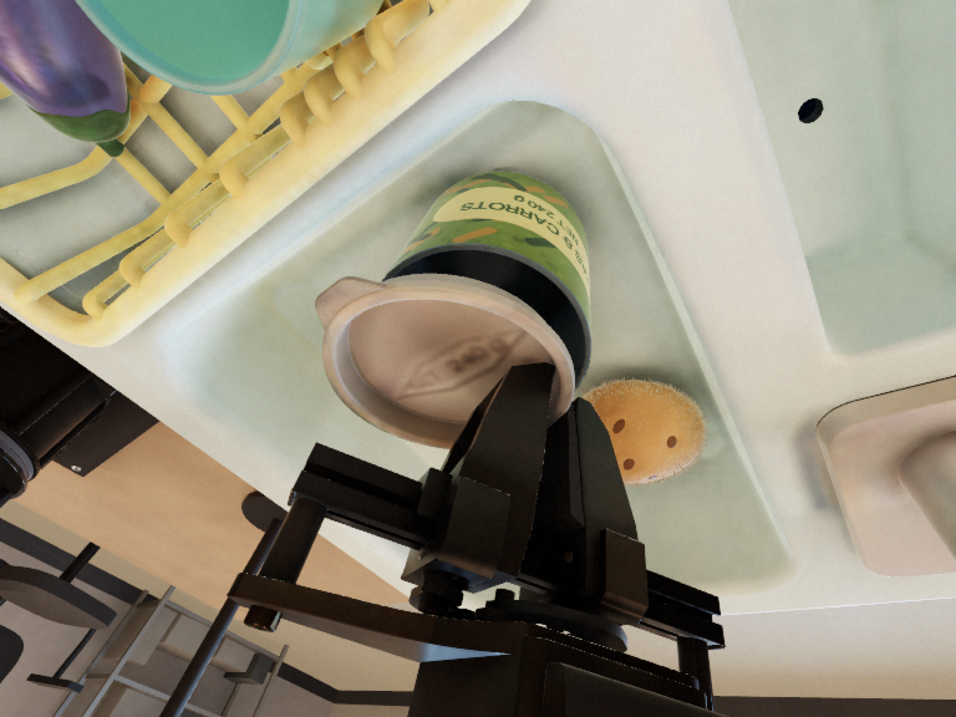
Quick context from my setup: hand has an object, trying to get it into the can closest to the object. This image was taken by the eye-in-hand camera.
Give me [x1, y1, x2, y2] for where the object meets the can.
[210, 120, 650, 560]
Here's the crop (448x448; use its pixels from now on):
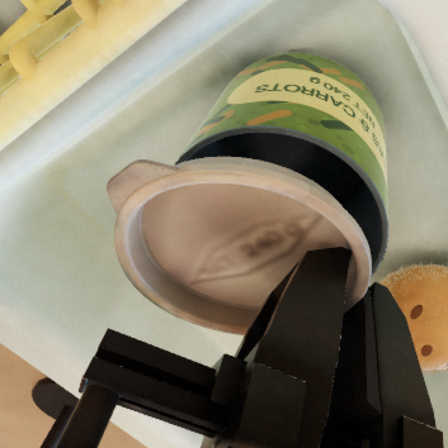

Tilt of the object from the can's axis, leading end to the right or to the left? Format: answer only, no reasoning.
left

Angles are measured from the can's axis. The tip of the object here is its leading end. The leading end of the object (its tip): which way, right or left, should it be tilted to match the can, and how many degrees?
Right, 6.0°

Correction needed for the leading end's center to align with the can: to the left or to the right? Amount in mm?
right, 5.4 mm

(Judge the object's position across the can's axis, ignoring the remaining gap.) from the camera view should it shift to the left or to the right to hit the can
to the right

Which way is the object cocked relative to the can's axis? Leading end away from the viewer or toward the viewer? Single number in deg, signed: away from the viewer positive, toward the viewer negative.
-7.6

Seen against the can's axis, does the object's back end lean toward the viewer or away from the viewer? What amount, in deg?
away, 7.6°

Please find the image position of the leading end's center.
[246, 243]

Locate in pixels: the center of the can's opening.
[270, 232]

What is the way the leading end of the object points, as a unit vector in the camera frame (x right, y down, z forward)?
[0.10, -0.75, 0.66]

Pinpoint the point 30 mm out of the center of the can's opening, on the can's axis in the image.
[247, 314]

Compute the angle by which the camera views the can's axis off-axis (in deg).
39.7°

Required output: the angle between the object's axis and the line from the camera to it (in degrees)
49.6°

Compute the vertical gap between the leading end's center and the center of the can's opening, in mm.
6.7 mm

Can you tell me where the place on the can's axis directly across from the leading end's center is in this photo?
[266, 248]

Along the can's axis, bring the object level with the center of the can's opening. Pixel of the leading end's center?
[251, 228]

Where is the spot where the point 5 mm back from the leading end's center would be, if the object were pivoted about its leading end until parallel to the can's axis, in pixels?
[242, 256]
